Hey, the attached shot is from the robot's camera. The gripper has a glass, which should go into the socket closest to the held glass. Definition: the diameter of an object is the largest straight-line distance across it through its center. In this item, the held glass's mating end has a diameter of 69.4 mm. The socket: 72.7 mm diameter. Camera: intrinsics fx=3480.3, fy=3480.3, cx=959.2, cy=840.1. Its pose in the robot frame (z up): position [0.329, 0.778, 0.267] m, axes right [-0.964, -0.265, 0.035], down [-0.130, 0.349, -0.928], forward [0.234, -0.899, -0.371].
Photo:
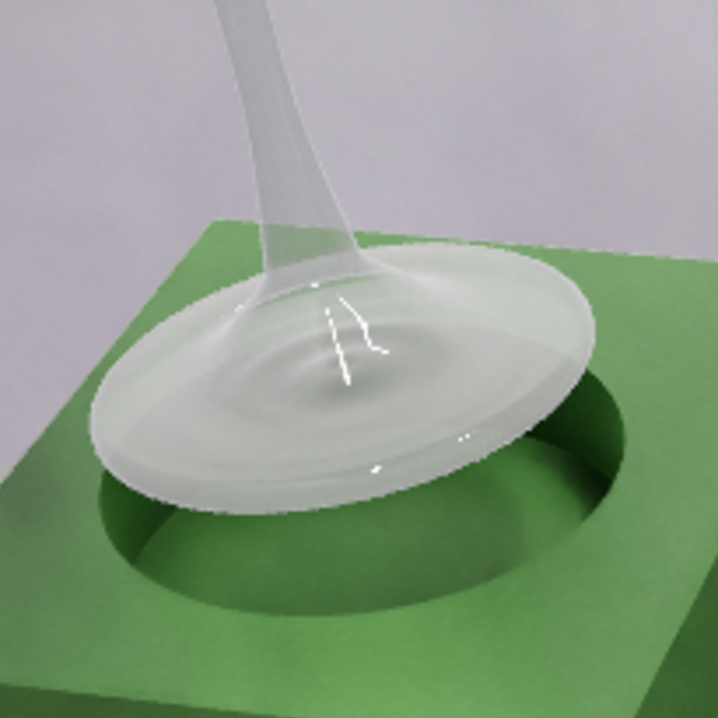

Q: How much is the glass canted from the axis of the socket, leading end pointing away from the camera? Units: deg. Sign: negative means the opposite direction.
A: -5
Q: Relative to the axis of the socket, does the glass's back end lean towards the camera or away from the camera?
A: Away
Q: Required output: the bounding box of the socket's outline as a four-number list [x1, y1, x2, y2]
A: [100, 324, 625, 615]
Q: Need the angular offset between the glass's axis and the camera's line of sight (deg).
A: 64
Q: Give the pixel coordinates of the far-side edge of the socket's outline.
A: (338, 329)
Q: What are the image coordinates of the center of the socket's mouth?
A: (363, 461)
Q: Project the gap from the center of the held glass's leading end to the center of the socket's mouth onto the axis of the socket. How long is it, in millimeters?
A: 12 mm
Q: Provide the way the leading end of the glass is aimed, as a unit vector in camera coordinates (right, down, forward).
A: [0.14, 0.80, 0.58]
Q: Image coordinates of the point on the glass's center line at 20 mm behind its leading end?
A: (311, 255)
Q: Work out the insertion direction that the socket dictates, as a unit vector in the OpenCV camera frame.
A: [0.05, 0.77, 0.64]
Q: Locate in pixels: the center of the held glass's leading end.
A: (347, 387)
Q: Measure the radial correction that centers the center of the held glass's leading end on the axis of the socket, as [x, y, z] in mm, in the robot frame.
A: [-0.5, 0.4, -0.1]
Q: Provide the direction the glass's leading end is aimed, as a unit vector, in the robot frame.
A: [-0.11, -0.28, -0.95]
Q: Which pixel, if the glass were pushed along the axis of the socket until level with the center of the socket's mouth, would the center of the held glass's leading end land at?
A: (361, 459)
